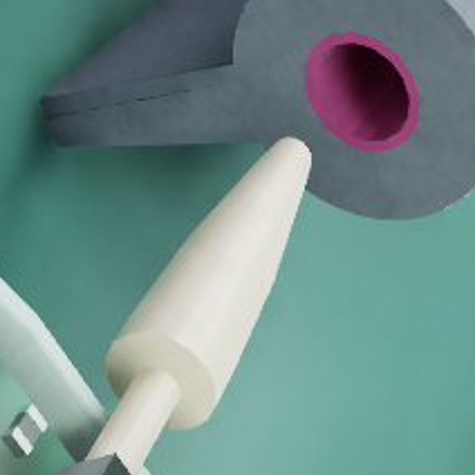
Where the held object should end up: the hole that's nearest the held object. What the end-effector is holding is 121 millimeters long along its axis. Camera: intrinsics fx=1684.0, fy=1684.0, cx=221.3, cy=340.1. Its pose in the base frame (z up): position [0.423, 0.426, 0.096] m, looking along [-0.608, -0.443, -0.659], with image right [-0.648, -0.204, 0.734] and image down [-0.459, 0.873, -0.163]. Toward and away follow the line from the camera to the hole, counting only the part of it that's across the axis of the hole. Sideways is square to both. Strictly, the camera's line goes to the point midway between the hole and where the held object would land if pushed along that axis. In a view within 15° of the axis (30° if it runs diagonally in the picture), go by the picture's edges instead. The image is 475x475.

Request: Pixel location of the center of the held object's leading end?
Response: (292, 155)

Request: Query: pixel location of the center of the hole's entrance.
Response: (361, 92)

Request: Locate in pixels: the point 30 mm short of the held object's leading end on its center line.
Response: (123, 445)

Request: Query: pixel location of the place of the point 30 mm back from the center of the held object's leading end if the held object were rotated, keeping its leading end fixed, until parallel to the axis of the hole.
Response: (32, 422)

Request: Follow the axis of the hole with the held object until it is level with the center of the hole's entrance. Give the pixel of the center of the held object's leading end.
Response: (355, 90)

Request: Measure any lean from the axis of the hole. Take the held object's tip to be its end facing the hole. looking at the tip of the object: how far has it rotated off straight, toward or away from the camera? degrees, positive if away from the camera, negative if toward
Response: +6°

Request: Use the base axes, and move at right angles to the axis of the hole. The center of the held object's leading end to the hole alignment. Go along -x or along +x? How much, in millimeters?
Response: 0 mm

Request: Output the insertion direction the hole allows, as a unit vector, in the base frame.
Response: [-0.48, -0.88, 0.00]

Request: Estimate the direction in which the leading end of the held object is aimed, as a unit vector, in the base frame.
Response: [-0.39, -0.91, -0.16]

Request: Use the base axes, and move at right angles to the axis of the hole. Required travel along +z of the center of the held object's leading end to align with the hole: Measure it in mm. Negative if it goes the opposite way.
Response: 0
